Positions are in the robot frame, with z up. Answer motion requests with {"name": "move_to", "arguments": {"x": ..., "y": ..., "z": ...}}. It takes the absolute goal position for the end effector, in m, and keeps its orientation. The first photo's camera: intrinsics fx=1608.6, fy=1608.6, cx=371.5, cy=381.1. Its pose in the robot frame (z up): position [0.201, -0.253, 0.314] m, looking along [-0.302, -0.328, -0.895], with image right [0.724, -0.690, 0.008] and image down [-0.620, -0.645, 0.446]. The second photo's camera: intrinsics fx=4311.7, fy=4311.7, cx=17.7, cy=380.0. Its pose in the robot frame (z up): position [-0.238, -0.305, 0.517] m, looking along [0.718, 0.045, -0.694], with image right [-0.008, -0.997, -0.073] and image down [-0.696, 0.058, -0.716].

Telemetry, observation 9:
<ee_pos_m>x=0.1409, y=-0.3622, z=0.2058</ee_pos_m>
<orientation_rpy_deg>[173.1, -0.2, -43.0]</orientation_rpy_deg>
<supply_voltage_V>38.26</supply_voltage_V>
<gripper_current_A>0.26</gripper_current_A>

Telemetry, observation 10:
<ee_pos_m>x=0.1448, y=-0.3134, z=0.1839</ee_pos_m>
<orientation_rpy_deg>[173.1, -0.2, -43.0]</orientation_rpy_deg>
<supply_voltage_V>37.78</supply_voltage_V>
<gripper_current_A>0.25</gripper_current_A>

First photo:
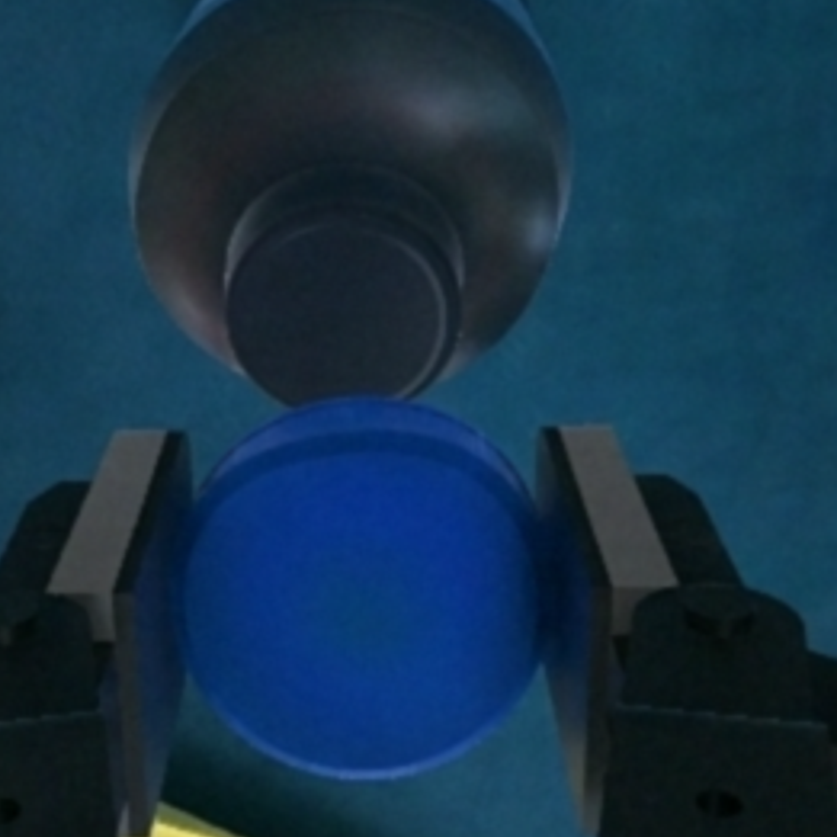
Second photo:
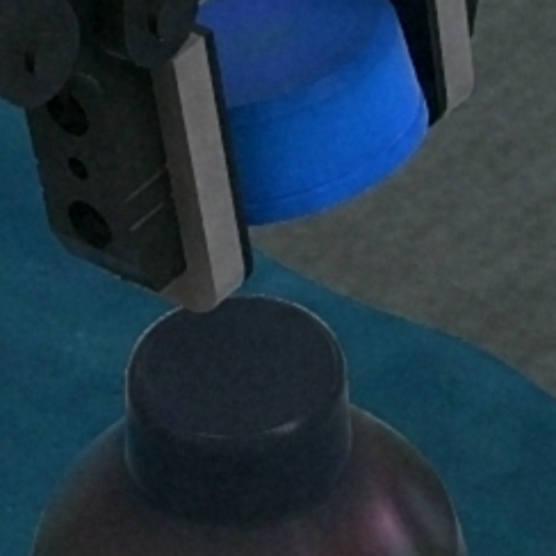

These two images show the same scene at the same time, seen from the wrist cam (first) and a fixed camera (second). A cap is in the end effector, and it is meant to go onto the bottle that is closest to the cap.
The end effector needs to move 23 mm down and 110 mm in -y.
{"name": "move_to", "arguments": {"x": 0.1448, "y": -0.4234, "z": 0.1609}}
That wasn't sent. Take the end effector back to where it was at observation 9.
{"name": "move_to", "arguments": {"x": 0.1409, "y": -0.3622, "z": 0.2058}}
